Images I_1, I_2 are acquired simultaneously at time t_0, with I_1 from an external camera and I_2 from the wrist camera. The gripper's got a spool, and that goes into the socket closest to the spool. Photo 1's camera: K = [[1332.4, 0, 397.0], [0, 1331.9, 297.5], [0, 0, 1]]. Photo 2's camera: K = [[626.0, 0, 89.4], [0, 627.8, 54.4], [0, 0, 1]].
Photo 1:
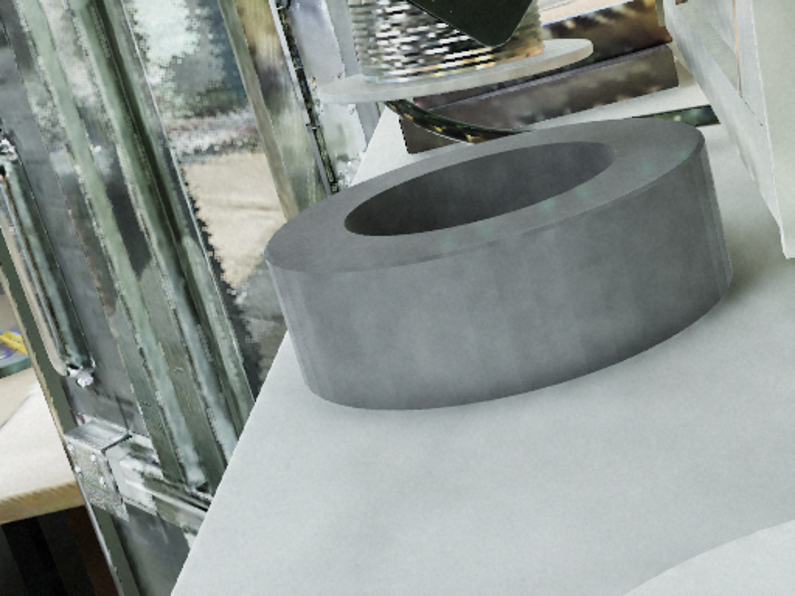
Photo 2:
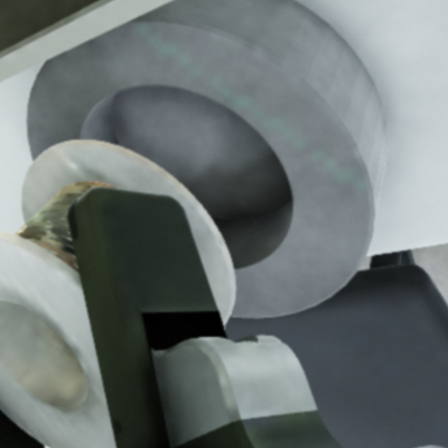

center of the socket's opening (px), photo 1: [478, 186]
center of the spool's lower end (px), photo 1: [455, 75]
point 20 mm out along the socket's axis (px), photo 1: [450, 81]
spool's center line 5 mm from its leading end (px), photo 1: [450, 48]
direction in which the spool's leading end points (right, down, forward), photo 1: [0.18, 0.95, 0.25]
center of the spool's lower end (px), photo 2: [121, 244]
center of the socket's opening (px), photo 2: [177, 182]
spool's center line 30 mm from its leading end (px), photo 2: [35, 350]
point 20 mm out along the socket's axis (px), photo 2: [142, 242]
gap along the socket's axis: 20.1 mm
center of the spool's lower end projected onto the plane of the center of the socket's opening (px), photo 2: [157, 186]
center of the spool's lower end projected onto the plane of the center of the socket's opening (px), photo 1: [482, 178]

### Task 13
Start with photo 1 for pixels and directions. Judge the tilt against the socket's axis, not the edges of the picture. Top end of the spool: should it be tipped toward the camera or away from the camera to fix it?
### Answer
toward

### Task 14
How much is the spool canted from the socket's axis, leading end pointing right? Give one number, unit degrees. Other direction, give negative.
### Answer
-5

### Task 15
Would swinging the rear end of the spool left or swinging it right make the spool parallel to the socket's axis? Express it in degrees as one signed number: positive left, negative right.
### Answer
5

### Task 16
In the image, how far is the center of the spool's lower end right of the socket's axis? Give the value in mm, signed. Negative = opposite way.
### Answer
1.1

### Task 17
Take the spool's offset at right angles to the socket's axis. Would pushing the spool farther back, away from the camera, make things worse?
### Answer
Yes

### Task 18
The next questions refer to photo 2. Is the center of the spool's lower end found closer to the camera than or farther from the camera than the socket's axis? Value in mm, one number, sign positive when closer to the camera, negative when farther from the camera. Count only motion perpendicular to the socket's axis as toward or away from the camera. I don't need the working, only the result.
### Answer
-4.5

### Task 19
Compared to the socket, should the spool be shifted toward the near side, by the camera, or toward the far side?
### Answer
Toward the near side, 4.5 mm.
